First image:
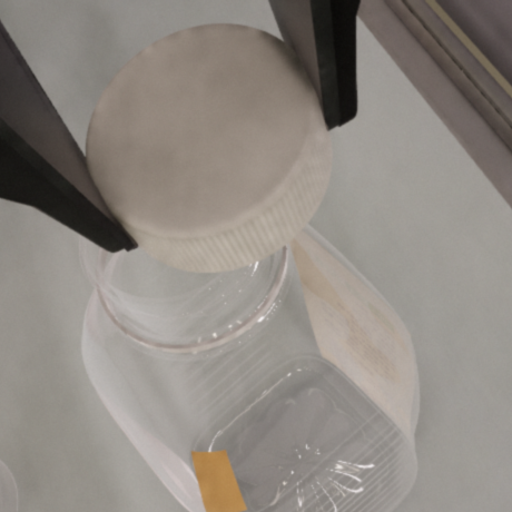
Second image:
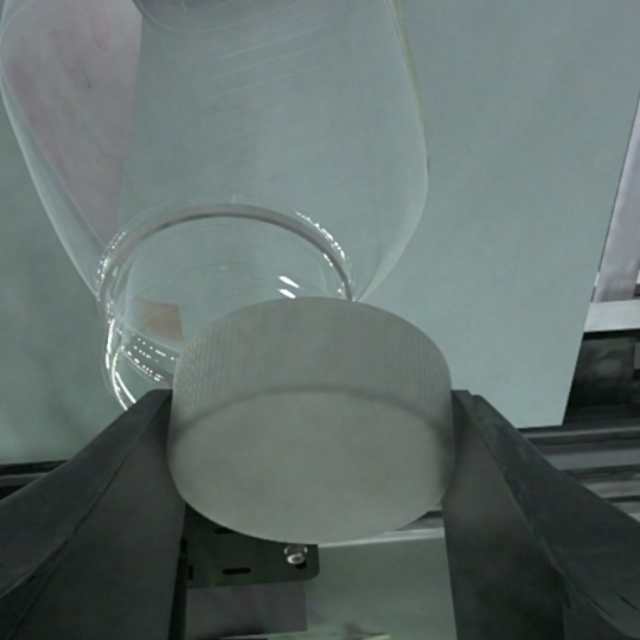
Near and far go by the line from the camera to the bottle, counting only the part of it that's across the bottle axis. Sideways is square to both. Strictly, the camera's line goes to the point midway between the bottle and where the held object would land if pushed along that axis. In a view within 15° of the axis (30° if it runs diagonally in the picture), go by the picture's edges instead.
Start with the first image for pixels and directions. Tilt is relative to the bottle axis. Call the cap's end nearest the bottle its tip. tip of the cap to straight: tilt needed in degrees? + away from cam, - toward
-5°
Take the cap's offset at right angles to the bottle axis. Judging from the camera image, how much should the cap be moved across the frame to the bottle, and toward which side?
13.3 mm toward the left
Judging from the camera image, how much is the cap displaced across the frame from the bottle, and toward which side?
13.3 mm toward the right
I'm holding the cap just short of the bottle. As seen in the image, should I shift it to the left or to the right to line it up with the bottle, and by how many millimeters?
To the left, 13.3 mm
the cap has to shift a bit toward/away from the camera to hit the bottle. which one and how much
toward, 1.9 mm
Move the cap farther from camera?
No
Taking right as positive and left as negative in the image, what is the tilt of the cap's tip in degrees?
4°
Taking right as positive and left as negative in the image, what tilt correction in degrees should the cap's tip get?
-4°
